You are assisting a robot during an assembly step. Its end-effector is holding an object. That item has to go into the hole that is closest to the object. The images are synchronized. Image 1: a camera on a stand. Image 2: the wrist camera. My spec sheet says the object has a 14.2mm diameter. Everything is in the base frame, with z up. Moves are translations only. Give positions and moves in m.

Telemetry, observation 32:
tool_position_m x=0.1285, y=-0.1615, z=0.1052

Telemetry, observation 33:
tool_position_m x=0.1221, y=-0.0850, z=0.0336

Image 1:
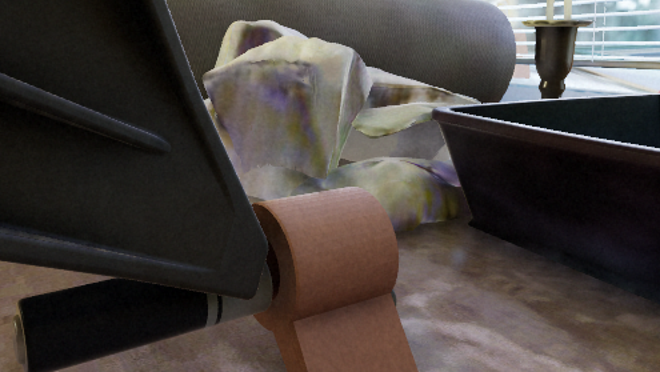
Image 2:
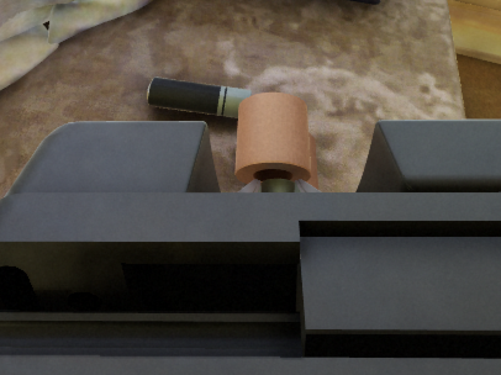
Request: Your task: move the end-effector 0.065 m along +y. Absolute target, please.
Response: x=0.1221, y=-0.0200, z=0.0336
